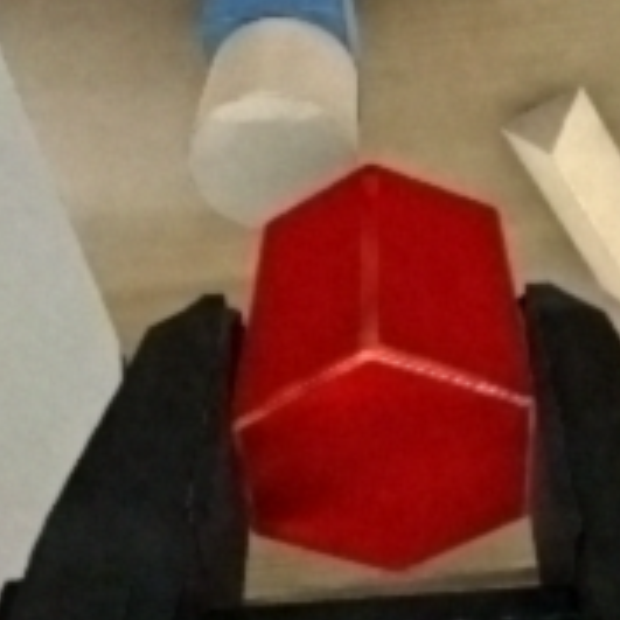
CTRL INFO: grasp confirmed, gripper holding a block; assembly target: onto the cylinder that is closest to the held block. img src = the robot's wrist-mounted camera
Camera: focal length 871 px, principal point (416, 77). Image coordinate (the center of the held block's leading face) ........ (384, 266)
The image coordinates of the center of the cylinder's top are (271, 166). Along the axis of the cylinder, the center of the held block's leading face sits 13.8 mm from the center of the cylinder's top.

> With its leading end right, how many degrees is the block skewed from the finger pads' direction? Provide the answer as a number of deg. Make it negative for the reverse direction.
1
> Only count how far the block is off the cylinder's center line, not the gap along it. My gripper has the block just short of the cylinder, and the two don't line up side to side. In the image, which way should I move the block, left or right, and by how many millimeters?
Left, 20.2 mm
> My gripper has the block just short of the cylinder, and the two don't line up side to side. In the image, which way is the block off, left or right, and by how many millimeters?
Right, 20.2 mm
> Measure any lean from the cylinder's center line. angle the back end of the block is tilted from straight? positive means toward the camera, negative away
+2°
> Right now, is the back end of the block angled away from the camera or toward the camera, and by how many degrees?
Toward the camera, 2 degrees
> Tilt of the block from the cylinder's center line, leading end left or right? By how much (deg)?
Right, 1°
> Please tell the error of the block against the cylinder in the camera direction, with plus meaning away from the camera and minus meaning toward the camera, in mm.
+9.1 mm
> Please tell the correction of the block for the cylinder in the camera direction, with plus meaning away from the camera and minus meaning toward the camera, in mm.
-9.1 mm
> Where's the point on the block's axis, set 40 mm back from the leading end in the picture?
(385, 474)
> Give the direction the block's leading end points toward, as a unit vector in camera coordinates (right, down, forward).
[-0.04, -0.46, 0.89]
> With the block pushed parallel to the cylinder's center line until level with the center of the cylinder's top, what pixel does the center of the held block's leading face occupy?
(383, 213)
